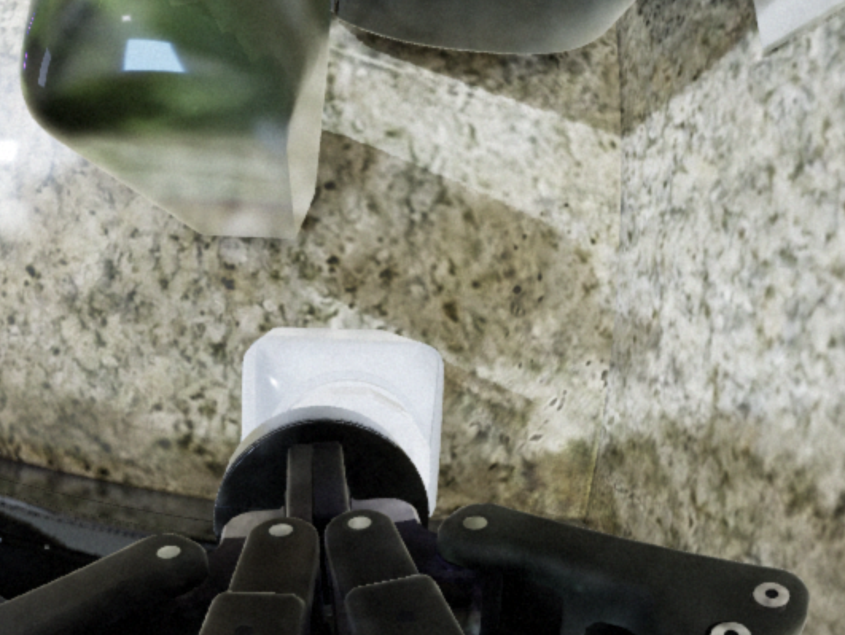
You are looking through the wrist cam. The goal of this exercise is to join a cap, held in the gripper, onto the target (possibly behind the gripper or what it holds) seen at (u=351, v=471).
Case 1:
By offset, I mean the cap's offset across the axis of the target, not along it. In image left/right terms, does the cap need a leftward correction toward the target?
No

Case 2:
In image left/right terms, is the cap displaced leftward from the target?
Yes

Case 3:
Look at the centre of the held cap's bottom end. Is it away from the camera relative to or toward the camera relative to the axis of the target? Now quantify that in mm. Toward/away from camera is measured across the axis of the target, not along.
away, 2.9 mm

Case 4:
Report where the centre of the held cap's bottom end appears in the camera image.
x=318, y=498

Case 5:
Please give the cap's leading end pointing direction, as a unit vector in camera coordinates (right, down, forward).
[-0.06, 0.06, 1.00]

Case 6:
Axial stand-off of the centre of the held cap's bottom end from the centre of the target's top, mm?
10.0 mm

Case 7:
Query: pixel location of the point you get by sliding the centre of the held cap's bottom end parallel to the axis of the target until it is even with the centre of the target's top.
x=317, y=487

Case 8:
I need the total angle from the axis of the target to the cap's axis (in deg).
1.4 deg
